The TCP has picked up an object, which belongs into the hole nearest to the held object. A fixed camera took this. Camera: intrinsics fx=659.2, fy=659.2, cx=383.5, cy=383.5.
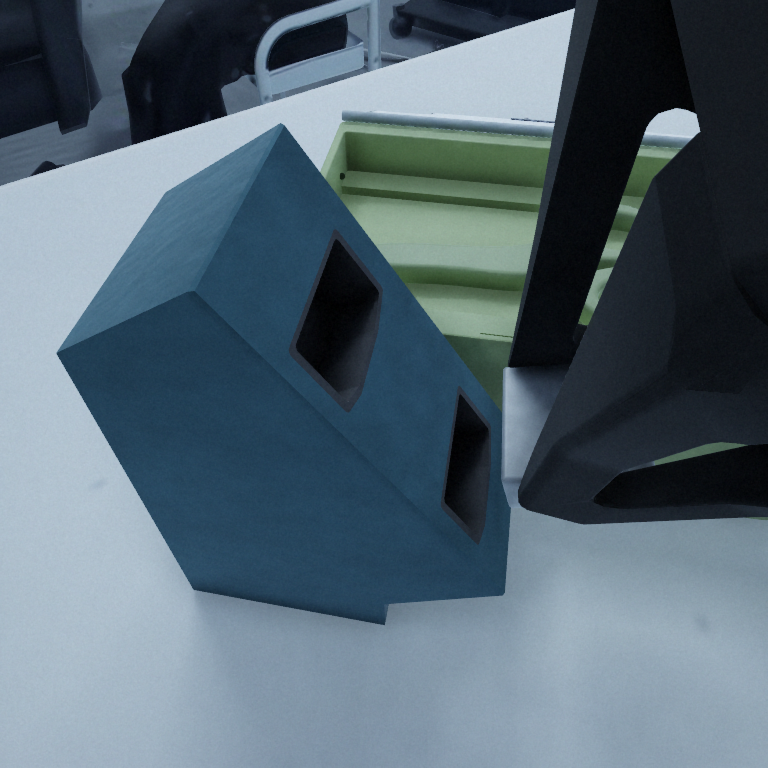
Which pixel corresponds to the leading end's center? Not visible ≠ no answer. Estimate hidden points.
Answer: (505, 437)
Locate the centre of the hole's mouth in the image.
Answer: (470, 464)
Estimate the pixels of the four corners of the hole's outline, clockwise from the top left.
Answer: (459, 392), (491, 433), (481, 540), (443, 501)
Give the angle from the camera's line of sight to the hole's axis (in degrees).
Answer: 64
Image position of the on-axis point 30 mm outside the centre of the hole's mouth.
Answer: (624, 434)
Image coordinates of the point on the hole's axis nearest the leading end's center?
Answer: (507, 457)
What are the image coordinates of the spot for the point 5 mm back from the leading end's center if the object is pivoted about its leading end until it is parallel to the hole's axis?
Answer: (530, 432)
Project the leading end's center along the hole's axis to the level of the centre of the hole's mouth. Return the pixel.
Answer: (469, 444)
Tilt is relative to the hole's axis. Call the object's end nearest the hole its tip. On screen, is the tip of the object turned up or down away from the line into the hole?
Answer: up
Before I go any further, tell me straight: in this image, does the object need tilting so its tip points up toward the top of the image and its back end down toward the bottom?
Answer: No
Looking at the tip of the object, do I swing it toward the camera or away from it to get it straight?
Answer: Away
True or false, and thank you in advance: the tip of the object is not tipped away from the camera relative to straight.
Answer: True
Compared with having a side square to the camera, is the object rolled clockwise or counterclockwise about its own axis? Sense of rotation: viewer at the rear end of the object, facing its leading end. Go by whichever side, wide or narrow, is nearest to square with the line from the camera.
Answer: clockwise
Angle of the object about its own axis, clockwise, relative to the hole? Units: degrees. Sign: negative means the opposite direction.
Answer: -9
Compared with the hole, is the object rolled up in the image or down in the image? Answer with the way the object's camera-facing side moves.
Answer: down
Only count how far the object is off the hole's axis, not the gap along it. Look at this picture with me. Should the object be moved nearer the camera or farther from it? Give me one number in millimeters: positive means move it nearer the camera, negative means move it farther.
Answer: +1 mm
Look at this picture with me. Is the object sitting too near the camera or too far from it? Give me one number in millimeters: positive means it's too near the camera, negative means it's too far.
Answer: -1 mm
